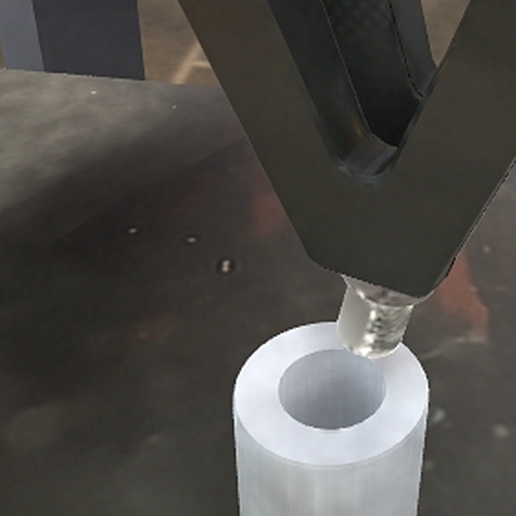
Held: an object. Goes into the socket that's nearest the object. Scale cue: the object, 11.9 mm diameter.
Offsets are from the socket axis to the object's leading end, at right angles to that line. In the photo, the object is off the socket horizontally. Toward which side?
The right side
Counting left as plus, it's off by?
-4 mm
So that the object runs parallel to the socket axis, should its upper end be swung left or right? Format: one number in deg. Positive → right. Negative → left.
-10.0
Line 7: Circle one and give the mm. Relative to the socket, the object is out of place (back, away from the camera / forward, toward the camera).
Back, away from the camera, 6 mm
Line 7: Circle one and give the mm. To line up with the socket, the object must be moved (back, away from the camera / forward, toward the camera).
Forward, toward the camera, 6 mm
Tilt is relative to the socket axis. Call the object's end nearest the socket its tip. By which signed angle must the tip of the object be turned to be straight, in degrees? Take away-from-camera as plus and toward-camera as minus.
-4.0°
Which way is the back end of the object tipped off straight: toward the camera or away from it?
The back end is tipped toward the camera.
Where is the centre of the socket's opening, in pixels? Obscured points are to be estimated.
(332, 387)
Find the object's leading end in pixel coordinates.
(368, 334)
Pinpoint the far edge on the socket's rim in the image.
(335, 349)
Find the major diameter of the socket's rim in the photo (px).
109
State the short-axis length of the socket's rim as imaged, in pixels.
80
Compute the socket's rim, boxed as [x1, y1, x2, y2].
[277, 349, 386, 429]
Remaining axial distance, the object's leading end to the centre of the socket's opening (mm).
3 mm
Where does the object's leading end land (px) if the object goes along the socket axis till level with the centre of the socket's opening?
(367, 353)
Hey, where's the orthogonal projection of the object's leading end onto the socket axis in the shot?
(333, 368)
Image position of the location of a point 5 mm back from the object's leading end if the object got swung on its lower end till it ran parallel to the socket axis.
(370, 304)
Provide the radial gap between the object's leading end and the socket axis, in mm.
7
